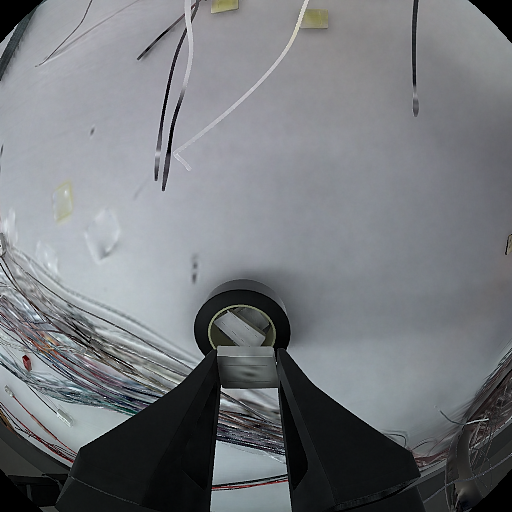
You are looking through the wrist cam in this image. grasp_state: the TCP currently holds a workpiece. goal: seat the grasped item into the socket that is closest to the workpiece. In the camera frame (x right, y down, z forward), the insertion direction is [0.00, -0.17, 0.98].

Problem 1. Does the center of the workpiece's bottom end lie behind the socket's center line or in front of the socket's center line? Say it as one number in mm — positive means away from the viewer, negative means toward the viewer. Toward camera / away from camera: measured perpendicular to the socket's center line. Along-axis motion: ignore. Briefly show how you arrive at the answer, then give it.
Leading end at (248, 362), socket at (241, 335)
Gap along the axis ≈ 26.4 mm
Pushed straight in, it lands at (250, 335)
Its miss has a component of 0.9 px toward the viewer
Scale that way ≈ 1.47 px/mm
Offset = 0.9 / 1.47 = 0.6 mm
Answer: -0.6
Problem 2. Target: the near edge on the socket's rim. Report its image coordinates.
(244, 306)
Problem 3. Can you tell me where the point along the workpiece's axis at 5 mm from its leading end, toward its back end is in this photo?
(248, 368)
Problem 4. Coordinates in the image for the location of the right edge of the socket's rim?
(273, 338)
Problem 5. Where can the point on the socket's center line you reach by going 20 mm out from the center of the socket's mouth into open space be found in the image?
(239, 355)
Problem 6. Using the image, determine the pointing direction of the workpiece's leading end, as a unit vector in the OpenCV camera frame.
[-0.01, -0.21, 0.98]
